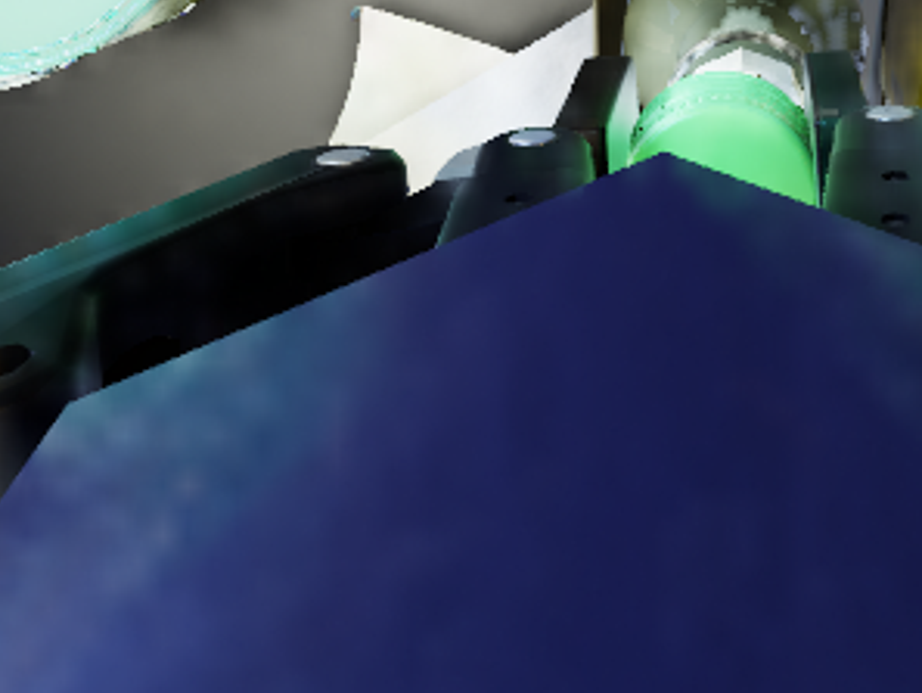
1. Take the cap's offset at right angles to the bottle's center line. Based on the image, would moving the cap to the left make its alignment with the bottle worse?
Yes

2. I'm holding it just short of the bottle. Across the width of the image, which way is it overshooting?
To the left.
